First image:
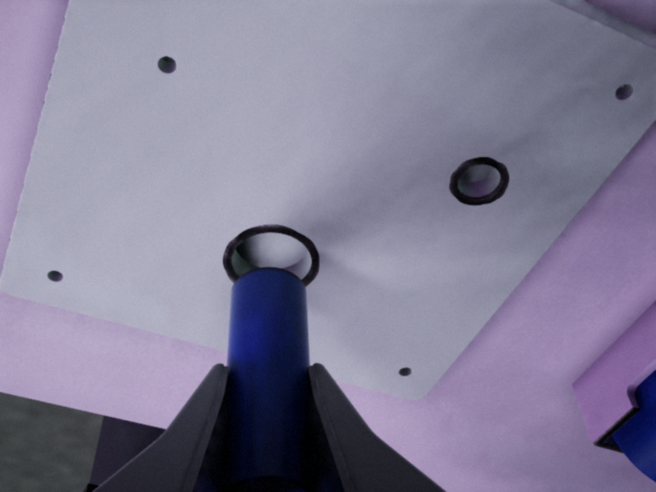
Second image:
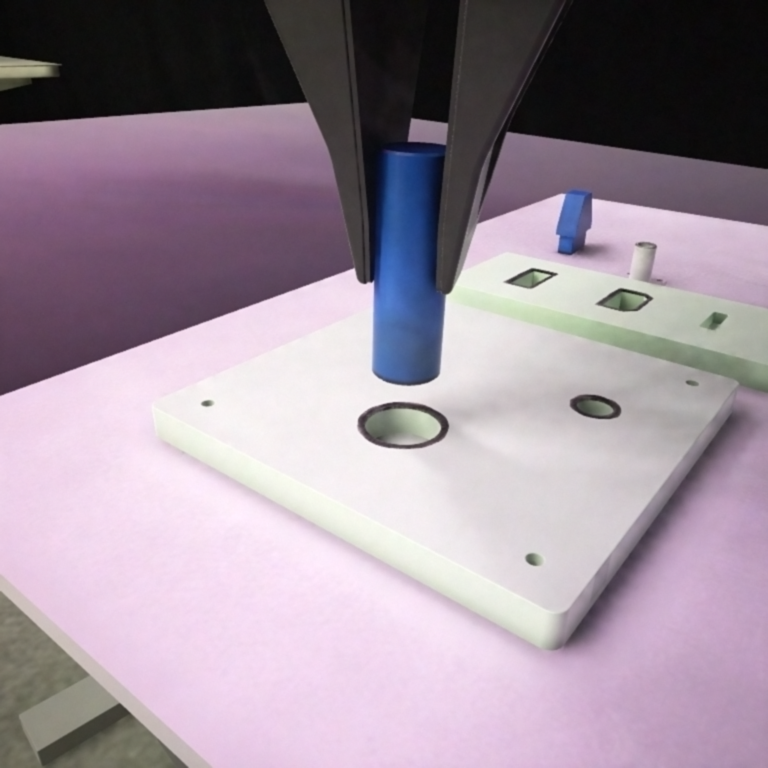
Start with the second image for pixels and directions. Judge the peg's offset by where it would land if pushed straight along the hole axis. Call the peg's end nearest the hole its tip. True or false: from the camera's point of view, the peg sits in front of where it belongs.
False
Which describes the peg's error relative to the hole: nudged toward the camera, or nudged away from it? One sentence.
It's nudged away from the camera.
